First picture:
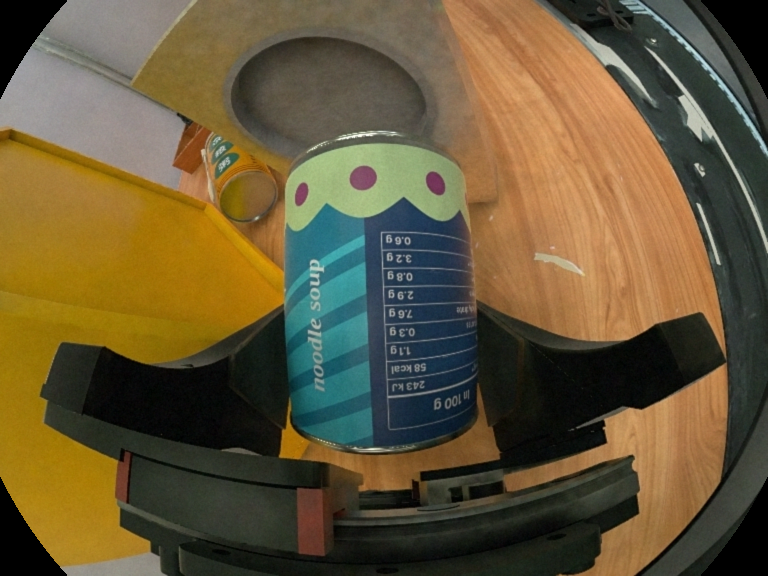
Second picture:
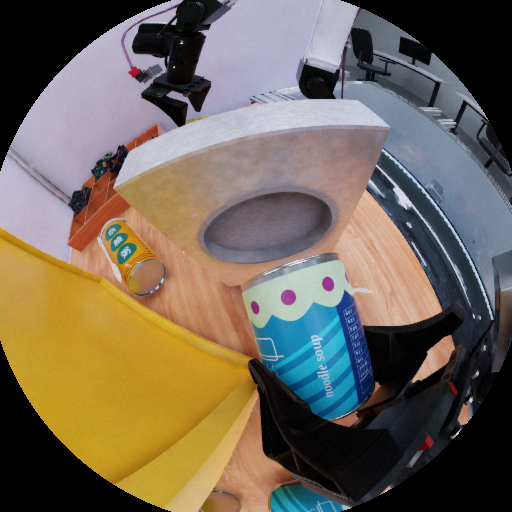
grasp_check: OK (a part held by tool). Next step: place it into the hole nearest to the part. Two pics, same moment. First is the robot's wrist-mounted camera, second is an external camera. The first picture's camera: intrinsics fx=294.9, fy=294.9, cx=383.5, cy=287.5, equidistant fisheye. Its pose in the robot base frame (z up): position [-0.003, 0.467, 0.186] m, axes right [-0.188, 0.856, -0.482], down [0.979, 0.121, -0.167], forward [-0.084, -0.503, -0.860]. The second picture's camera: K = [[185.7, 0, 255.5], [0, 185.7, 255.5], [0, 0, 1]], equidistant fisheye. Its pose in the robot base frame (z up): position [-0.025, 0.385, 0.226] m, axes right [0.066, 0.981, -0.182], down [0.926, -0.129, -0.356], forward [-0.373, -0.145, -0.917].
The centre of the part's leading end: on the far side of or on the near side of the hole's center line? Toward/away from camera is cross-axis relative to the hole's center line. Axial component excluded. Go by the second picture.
Far side

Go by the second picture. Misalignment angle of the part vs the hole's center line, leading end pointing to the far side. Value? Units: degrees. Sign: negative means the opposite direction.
-7.3

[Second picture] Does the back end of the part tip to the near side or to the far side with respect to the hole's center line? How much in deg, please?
7.3° to the far side

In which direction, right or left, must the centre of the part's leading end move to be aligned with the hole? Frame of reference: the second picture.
Left
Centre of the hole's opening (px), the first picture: (325, 115)
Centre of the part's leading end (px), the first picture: (375, 178)
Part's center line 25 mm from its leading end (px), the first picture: (376, 226)
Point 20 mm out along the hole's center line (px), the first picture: (317, 150)
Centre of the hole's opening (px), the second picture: (270, 236)
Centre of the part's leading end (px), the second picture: (289, 272)
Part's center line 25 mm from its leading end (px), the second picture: (299, 301)
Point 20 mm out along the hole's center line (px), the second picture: (276, 263)
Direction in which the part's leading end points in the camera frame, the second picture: [-0.27, -0.92, 0.28]
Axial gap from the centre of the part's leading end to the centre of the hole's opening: 18.8 mm
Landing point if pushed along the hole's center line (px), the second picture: (284, 251)
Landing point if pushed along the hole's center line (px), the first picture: (378, 147)
